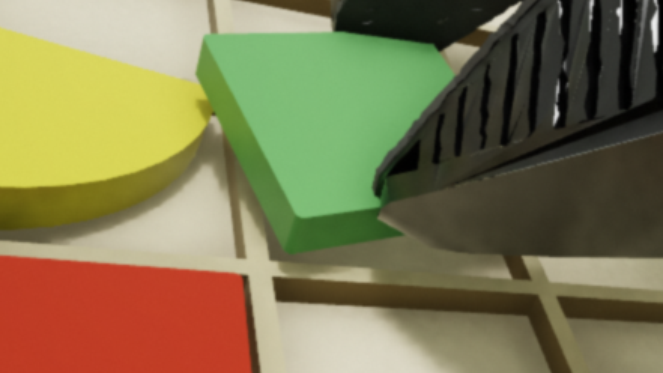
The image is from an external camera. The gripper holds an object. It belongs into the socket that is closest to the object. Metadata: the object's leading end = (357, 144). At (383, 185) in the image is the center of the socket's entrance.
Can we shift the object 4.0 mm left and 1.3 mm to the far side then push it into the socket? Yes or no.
No. That move goes the wrong way. Swing the object's tail end 7 degrees to the far side, pivoting on its leading end. Roll it 17 degrees clockwise, as seen from its tail end. Shift the object 4.0 mm right and 1.3 mm to the far side. Then guide it straight in.
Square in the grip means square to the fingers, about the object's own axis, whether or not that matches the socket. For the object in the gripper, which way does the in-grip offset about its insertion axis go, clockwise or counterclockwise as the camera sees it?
counterclockwise
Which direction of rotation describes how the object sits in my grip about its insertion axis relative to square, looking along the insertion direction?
Counterclockwise
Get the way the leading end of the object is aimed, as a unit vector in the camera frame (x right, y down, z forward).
[-0.39, 0.72, 0.58]
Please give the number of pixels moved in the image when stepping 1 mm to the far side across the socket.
5.0
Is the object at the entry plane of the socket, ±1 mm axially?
No
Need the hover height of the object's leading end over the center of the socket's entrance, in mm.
4.8
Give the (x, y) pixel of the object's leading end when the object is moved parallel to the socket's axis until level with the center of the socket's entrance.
(345, 180)
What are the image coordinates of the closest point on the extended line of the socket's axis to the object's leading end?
(396, 151)
